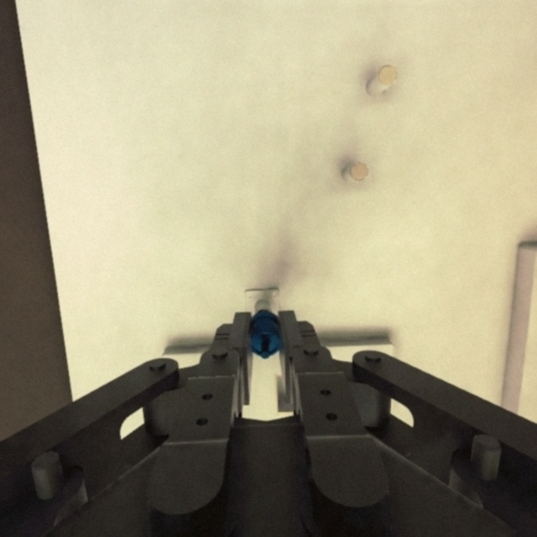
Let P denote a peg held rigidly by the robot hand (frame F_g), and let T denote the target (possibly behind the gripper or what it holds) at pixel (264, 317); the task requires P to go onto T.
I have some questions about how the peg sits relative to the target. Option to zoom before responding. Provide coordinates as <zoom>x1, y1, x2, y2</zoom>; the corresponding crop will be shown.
<zoom>210, 280, 310, 380</zoom>
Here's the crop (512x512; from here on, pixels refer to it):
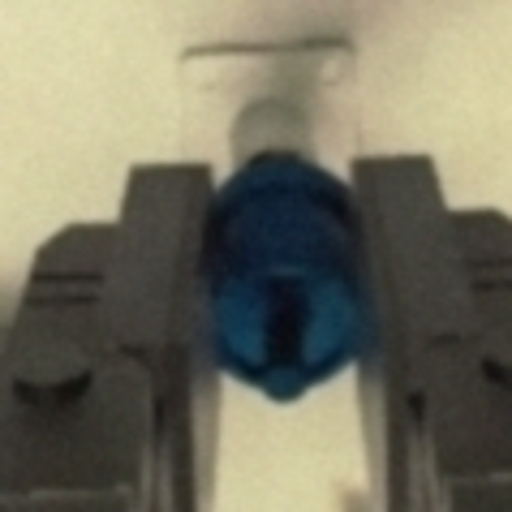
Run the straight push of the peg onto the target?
Not yet. Tilt the peg's rear end 3° right and 16° to the near side, pivoting on its leading end. Shift the peg 2.0 mm to the near side. Then slide it straight on.
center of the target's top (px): (278, 188)
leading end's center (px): (284, 221)
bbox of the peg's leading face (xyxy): [205, 156, 363, 283]
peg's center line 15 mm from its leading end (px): (286, 330)
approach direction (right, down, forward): [-0.04, -0.19, 0.98]
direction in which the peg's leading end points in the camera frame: [-0.02, -0.46, 0.89]
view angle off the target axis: 19°
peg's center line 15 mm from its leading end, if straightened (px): (290, 284)
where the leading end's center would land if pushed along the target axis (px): (283, 209)
